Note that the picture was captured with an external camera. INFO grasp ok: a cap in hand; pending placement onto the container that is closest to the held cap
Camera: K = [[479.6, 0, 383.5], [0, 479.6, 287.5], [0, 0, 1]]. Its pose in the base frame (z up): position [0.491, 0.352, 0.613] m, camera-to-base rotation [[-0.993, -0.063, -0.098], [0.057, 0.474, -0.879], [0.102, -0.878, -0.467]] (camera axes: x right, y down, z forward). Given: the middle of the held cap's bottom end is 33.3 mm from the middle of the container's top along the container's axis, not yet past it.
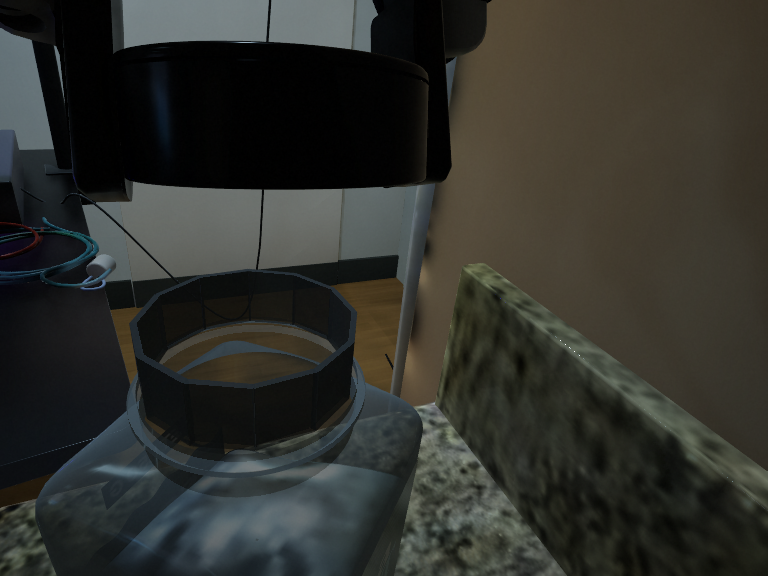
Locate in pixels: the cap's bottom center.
[283, 176]

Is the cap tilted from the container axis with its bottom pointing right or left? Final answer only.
Right

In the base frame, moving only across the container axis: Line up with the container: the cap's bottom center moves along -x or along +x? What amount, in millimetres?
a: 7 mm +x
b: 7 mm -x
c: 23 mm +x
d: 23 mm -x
a

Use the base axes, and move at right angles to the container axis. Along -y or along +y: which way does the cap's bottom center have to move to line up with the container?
-y

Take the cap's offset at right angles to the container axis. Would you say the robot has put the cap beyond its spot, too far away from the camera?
No

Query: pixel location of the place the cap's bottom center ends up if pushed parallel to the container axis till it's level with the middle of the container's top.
[283, 321]

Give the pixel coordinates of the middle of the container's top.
[250, 317]

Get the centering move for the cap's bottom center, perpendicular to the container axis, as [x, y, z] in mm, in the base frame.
[7.3, -0.8, 0.0]

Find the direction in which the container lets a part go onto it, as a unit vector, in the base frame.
[0.00, 0.00, -1.00]

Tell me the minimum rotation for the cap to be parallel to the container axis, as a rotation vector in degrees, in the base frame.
[-12, -4, 0]

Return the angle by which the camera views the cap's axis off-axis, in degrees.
86°

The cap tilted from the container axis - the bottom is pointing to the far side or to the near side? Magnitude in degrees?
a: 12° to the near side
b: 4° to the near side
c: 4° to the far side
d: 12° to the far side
a

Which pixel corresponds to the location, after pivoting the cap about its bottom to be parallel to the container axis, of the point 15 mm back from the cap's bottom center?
[284, 94]

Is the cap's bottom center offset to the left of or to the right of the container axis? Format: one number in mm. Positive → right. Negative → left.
7

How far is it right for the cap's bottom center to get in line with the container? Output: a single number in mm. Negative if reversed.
-7

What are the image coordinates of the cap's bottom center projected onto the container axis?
[246, 172]

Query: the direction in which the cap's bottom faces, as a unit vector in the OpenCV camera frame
[-0.02, 0.96, 0.29]
